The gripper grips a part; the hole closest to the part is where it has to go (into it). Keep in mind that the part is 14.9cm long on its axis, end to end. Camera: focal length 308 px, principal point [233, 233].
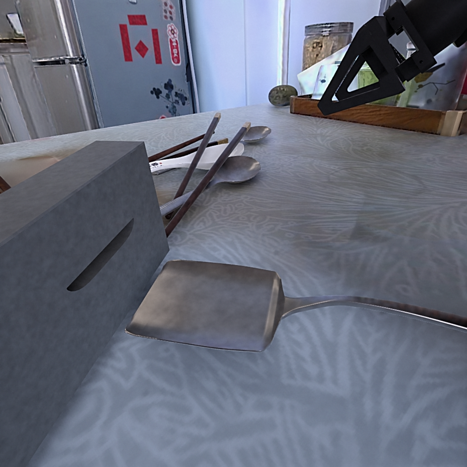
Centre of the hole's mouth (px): [107, 253]
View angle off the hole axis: 54.6 degrees
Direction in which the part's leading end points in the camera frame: [-0.97, -0.06, 0.23]
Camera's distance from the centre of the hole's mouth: 12.2 cm

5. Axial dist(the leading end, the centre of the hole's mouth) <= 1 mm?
No
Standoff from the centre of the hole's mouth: 13.0 mm
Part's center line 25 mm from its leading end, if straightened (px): [209, 302]
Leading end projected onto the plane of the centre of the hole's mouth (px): [117, 288]

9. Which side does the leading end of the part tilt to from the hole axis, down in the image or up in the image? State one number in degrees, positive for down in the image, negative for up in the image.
1.3

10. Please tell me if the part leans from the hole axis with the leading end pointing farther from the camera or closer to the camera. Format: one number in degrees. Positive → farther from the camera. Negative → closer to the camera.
-0.2

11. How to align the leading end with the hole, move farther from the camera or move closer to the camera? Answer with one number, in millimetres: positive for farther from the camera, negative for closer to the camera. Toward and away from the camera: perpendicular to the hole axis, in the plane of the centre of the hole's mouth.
-10.6

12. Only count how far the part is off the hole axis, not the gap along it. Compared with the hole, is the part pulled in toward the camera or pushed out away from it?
Pushed out
